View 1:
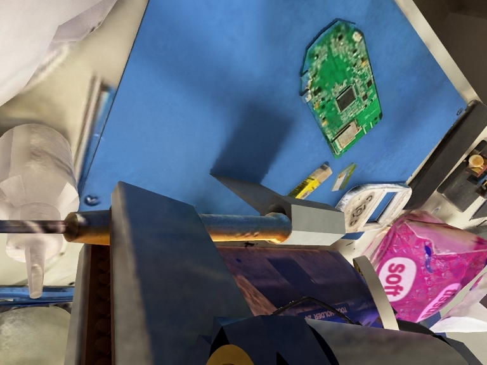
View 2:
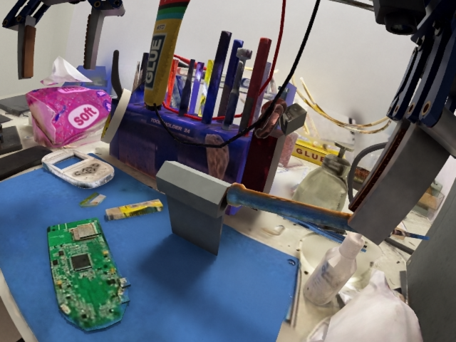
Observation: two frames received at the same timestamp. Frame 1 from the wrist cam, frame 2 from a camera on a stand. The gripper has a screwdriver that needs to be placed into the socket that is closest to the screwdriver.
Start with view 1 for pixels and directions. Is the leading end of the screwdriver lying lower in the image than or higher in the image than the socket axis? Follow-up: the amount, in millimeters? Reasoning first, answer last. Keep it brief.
Leading end at x=279, y=228, socket at x=274, y=218
Gap along the axis ≈ 2.3 mm
Pushed straight in, it lands at x=282, y=228
Its miss has a component of 8.8 px down in the image
Scale that way ≈ 1.97 px/mm
Offset = 8.8 / 1.97 = 4.5 mm
Final answer: lower, 4.5 mm
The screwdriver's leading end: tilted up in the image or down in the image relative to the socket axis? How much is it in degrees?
up, 2°
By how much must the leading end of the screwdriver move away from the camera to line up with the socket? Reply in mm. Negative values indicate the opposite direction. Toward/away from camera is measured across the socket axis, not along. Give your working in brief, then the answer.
View 1: leading end at x=279, y=228, socket at x=274, y=218
View 2: leading end at x=230, y=193, socket at x=225, y=201
Let g be the gap along the axis, d the offset away from view 1's camera, and s the offset downward in view 1
s ≈ 4.5 mm
In view 1 it looks -2.7 mm out along the axis: 0.67 g + 0.74 d - 0.02 s = -2.7
In view 2 it looks 1.2 mm out along the axis: 0.97 g + 0.24 d + 0.09 s = 1.2
Solving: g = 2.2 mm, d = -5.5 mm
Final answer: +5.5
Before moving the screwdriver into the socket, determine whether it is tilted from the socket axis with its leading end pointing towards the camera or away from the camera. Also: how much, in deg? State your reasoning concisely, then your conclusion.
Leading end at x=279, y=228
50 mm back along its center line: x=214, y=227
If it were straight, that would be at x=194, y=221
The difference has a component of 17.9 px towards the camera
At about 1.52 px/mm, that's 17.9 / 1.52 = 11.8 mm
Its tail end leans asin(11.8 / 50) = 14° that way, so its leading end points away from the camera
Final answer: away, 14°
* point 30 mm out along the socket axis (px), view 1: x=230, y=213
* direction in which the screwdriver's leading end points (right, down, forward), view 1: [0.57, 0.13, 0.81]
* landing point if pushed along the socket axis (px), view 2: x=227, y=192
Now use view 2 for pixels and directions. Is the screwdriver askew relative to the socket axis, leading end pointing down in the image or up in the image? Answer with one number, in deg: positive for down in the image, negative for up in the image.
+7
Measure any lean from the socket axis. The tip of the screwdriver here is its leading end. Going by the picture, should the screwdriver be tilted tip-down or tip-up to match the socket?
tip-up
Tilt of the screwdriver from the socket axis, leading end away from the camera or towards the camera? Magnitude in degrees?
away, 12°
